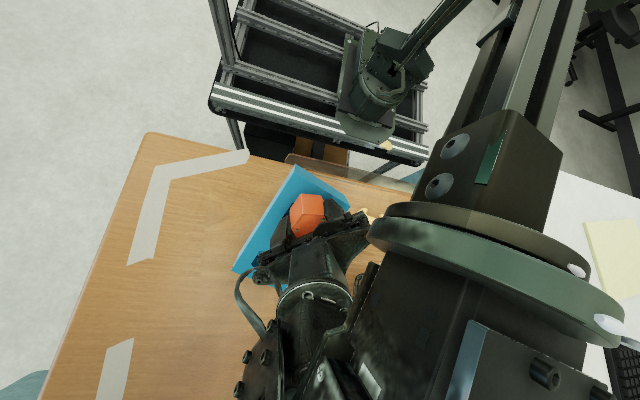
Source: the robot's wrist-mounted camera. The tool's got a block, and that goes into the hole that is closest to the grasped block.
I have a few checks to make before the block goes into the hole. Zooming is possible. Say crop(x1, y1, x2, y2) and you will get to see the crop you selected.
crop(260, 160, 360, 260)
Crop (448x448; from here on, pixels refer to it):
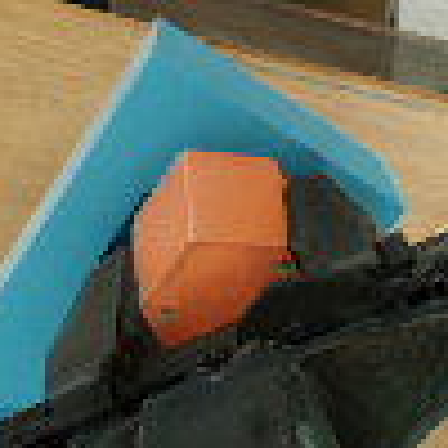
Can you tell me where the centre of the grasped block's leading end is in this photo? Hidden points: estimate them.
(221, 221)
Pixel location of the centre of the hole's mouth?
(187, 266)
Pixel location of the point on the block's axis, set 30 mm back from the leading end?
(233, 292)
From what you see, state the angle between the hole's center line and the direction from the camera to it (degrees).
29°
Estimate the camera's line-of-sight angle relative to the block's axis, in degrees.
32°
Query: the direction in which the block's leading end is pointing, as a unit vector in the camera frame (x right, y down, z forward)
[-0.13, -0.49, 0.86]
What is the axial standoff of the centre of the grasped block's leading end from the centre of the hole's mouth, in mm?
4.8 mm
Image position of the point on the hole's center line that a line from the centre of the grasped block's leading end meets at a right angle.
(187, 275)
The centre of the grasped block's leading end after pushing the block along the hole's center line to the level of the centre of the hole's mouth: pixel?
(221, 212)
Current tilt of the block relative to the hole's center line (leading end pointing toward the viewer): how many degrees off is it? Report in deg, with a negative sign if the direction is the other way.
6
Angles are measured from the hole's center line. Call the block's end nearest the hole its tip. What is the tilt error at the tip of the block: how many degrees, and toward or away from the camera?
6° toward the camera
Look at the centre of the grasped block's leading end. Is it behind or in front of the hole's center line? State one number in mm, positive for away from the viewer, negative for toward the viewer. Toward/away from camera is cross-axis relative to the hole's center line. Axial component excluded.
-15.3
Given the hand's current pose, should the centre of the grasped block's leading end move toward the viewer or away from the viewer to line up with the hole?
Away
